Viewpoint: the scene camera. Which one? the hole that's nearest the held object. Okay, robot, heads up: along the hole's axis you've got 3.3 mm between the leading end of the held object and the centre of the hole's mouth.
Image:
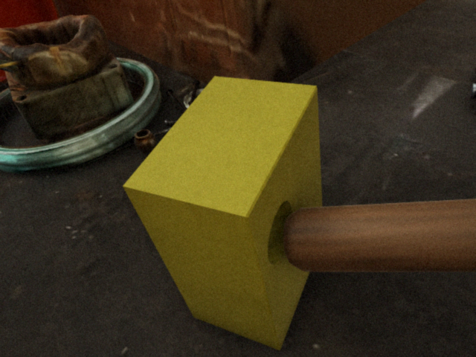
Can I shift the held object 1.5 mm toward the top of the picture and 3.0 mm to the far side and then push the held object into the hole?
No. That move goes the wrong way. Tilt the held object's back end 15.2° toward the bottom of the picture and 3.9° to the far side, pivoting on its leading end. Move the held object 1.5 mm toward the top of the picture and 3.0 mm to the near side. Then guide it straight in.
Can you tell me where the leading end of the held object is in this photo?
(290, 239)
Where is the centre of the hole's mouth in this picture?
(280, 232)
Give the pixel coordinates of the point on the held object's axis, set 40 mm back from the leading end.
(413, 236)
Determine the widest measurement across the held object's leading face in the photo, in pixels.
53 px
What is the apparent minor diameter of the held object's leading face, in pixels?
17 px
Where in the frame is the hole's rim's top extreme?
(288, 201)
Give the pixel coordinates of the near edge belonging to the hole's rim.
(270, 229)
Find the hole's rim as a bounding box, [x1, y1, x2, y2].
[267, 201, 291, 264]
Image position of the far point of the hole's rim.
(288, 234)
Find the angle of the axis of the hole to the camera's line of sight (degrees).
73.3°
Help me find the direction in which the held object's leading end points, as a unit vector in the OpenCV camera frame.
[-0.90, 0.09, 0.43]
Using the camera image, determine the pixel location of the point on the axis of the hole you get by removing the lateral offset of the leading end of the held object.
(289, 234)
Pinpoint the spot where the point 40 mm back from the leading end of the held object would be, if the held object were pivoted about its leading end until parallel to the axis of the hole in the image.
(411, 271)
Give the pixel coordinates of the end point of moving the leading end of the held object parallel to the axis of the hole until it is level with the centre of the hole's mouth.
(281, 237)
